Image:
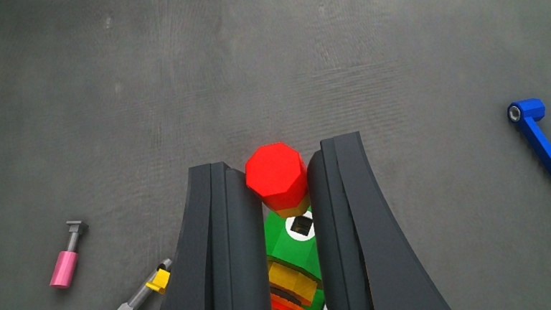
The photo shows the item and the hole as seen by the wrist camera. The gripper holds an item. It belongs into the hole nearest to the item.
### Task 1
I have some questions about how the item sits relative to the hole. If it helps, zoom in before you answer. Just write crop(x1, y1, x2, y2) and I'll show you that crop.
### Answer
crop(260, 160, 360, 260)
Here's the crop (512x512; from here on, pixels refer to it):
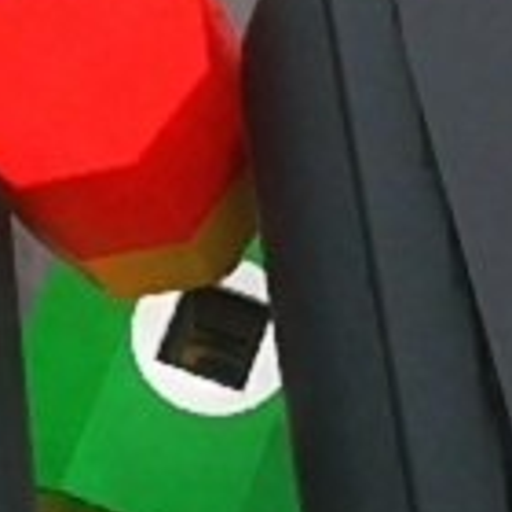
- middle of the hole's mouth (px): (215, 332)
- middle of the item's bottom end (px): (216, 257)
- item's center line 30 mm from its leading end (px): (99, 93)
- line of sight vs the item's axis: 23 deg
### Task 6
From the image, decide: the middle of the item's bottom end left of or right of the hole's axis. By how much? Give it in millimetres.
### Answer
0.0 mm
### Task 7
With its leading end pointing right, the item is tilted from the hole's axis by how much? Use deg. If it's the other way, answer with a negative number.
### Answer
13
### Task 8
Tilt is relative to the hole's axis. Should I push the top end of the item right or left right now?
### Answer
Right
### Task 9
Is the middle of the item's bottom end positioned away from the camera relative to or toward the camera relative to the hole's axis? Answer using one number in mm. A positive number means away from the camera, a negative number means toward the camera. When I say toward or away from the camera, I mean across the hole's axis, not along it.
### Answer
0.5
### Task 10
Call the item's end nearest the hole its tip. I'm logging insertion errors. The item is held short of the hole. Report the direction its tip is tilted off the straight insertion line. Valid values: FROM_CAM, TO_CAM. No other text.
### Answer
FROM_CAM
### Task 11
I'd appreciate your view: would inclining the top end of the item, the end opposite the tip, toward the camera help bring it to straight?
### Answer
No
